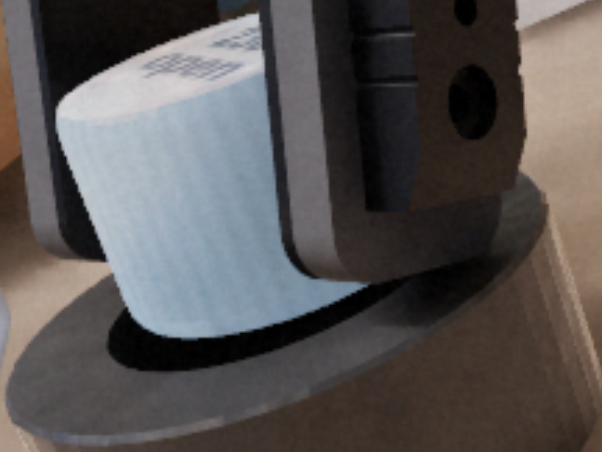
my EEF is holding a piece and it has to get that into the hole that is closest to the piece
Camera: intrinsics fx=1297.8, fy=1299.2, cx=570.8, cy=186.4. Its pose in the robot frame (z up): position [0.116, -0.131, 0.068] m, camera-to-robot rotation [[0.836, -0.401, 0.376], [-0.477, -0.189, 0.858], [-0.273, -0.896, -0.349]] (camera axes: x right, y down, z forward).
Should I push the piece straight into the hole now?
Not yet. Move the piece 2.0 mm to the left and 1.1 mm nearer to the camera. Then slide it straight in.

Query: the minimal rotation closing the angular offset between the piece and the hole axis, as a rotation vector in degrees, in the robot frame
[-1, 0, 0]

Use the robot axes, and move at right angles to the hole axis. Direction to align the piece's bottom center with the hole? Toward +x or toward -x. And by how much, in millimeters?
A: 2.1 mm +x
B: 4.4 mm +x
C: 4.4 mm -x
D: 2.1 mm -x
D

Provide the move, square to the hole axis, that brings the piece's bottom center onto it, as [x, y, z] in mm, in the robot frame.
[-2.1, -0.7, 0.0]

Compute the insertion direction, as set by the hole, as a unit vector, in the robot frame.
[0.00, 0.00, -1.00]
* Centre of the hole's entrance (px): [280, 274]
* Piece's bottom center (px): [293, 253]
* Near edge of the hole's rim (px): [304, 339]
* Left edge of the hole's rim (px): [106, 343]
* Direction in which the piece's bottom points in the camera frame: [0.27, 0.89, 0.36]
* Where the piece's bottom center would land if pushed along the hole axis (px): [297, 264]
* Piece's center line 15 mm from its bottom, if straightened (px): [241, 121]
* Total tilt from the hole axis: 1 degree
